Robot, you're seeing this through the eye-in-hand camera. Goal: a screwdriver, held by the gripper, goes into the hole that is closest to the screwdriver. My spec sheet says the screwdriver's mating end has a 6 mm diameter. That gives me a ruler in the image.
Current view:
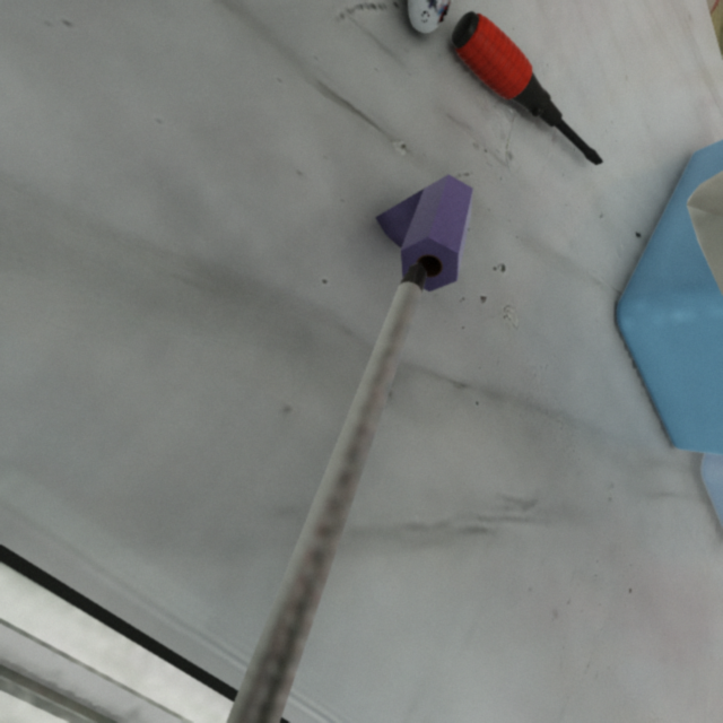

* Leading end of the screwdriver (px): (419, 263)
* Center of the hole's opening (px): (429, 266)
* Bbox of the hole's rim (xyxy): [417, 255, 441, 276]
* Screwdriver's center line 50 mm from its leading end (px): (363, 417)
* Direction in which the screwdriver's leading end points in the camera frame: [0.30, -0.72, 0.62]
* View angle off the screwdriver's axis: 35.8 degrees
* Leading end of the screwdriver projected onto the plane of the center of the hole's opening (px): (422, 253)
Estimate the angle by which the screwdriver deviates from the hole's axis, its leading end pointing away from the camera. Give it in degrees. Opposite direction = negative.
0.4
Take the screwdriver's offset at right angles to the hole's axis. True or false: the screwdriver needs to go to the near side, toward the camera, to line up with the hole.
False
